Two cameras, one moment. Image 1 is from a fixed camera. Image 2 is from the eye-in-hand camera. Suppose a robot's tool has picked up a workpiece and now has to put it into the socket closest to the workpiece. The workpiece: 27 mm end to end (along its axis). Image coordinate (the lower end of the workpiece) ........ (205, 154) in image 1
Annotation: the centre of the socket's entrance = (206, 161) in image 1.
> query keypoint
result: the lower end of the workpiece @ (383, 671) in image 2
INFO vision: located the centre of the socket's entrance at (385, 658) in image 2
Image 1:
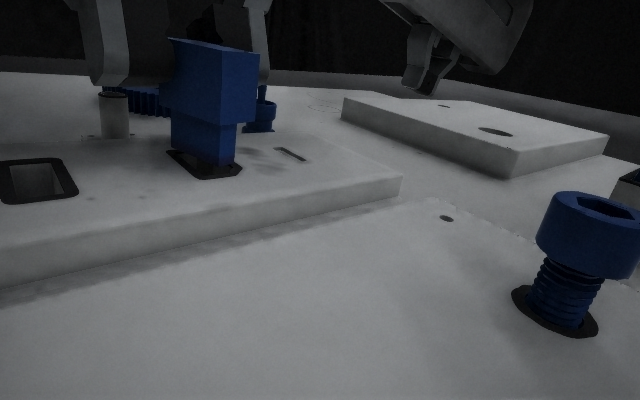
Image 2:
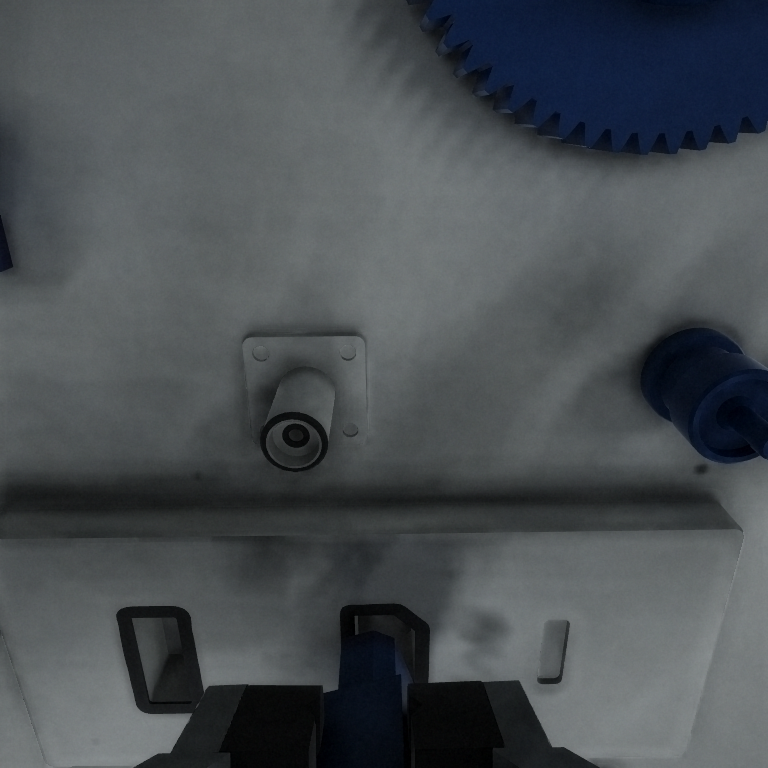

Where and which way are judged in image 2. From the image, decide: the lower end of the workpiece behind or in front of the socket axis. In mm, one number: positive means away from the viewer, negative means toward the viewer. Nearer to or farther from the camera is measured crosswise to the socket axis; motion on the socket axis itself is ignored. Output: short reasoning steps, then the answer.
Image 2: leading end at (383, 671), socket at (385, 658)
Image 1: leading end at (205, 154), socket at (206, 161)
Let g be the gap along the axis, d the offset away from image 2's camera, and s the offset to the right in image 2
s ≈ -0.4 mm
In image 2 it looks 1.9 mm out along the axis: 0.74 g + 0.68 d = 1.9
In image 1 it looks 1.9 mm out along the axis: 0.94 g - 0.3 d + 0.14 s = 1.9
Solving: g = 2.2 mm, d = 0.4 mm
Final answer: 0.4

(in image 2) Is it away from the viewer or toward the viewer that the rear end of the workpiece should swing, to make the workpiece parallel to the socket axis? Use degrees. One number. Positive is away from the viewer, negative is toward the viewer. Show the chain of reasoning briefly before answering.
Leading end at (383, 671)
10 mm back along its center line: (383, 727)
If it were straight, that would be at (383, 727)
The difference has a component of 0.3 px away from the viewer
At about 4.74 px/mm, that's 0.3 / 4.74 = 0.1 mm
Its rear end leans asin(0.1 / 10) = 1° that way, so its leading end points toward the viewer
Final answer: -1

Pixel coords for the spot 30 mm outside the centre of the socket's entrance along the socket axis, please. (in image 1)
(209, 40)

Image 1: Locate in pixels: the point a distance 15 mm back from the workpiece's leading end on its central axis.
(207, 96)

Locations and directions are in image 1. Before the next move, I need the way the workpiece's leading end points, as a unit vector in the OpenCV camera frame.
[-0.16, 0.90, 0.40]

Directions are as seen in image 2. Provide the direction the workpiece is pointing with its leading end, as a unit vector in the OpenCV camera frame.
[-0.01, -0.40, 0.91]

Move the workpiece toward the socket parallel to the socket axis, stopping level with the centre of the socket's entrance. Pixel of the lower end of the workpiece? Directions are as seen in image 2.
(382, 660)

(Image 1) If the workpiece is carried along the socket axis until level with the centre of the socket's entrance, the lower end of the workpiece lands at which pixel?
(205, 162)
